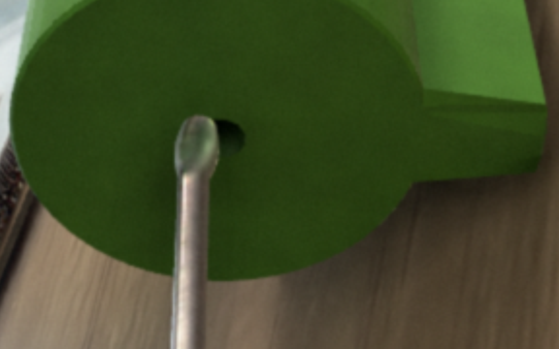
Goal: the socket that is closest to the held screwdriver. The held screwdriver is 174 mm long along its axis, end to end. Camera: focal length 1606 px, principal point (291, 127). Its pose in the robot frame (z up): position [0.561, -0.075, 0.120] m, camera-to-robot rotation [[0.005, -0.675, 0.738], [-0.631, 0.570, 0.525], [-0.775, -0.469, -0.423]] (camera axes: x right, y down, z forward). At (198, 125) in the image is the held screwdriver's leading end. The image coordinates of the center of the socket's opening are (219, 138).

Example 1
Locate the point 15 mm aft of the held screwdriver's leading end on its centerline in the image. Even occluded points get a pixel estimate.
(193, 251)
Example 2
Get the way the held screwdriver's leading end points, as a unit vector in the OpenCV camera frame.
[0.00, -0.75, 0.66]
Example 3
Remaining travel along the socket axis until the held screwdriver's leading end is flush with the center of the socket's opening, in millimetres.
1.0 mm
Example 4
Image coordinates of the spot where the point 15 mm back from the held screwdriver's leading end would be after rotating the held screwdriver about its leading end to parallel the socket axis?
(194, 235)
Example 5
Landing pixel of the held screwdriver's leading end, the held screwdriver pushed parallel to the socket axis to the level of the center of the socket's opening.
(198, 118)
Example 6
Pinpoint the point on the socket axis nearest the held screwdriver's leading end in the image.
(219, 145)
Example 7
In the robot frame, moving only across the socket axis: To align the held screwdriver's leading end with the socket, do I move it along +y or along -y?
+y
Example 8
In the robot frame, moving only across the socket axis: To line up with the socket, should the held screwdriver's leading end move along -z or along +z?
-z
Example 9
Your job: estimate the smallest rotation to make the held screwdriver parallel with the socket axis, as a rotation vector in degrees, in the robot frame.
[0, 5, 7]
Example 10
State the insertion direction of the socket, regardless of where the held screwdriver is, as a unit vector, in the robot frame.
[1.00, 0.04, 0.00]
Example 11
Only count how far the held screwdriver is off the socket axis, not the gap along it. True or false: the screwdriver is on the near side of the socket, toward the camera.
True
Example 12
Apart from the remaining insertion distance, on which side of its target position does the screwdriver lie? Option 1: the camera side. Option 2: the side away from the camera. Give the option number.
1
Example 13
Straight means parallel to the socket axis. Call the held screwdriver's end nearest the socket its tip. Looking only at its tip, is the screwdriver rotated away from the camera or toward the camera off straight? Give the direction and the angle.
Toward the camera, 8°
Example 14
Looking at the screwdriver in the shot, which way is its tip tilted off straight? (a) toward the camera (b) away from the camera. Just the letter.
a
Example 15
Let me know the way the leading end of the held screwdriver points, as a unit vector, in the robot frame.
[0.99, -0.08, 0.08]
